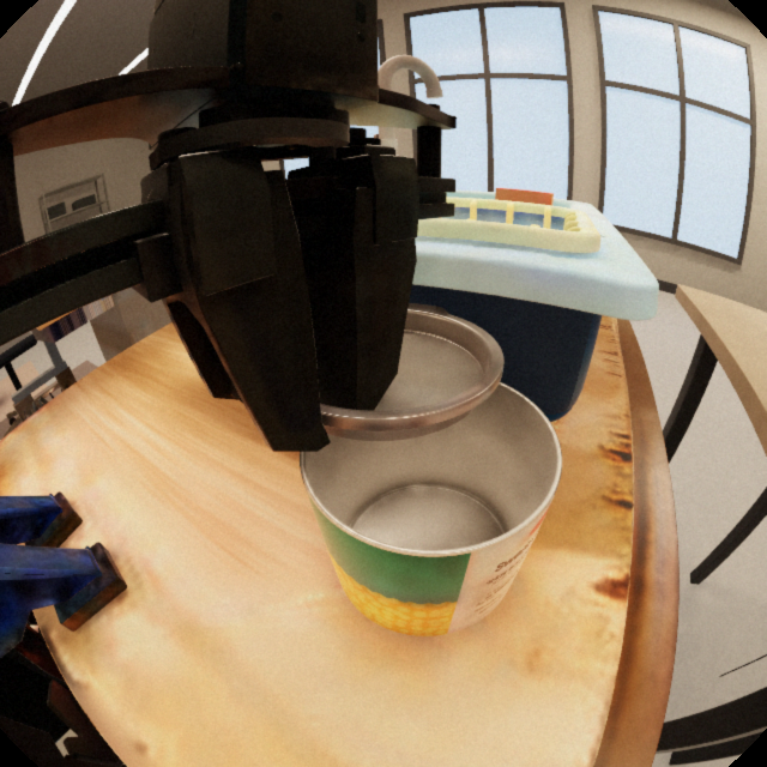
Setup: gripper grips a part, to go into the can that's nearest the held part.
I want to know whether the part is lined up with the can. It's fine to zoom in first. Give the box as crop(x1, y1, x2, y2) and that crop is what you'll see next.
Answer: crop(180, 290, 640, 750)
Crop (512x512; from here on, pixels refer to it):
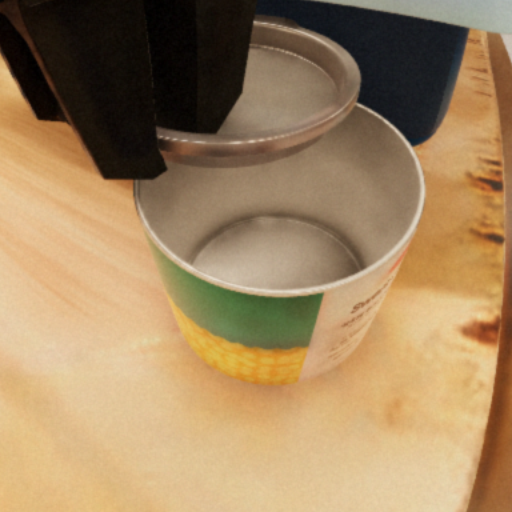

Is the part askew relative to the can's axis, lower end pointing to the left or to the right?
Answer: left

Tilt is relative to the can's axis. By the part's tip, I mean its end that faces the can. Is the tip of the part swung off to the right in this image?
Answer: No.

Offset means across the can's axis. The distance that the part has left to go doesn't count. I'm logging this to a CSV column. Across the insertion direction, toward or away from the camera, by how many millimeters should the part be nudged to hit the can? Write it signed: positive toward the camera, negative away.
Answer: 21

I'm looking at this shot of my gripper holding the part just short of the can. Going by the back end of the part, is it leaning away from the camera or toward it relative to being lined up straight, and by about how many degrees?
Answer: Away from the camera, 2°

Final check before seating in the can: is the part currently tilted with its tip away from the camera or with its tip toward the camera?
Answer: It is tilted with its tip 2° toward the camera.

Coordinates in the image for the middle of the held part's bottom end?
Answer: x=226, y=94

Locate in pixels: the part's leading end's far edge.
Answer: x=229, y=49

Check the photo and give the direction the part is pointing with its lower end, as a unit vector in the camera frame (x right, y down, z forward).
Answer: [0.02, 0.85, 0.52]

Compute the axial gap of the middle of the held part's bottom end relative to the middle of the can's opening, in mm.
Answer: 3 mm

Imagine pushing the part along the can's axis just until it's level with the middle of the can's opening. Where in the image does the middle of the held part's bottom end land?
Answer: x=227, y=106

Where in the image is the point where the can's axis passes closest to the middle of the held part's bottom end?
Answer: x=280, y=150

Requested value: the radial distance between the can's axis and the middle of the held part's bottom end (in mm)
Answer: 24 mm
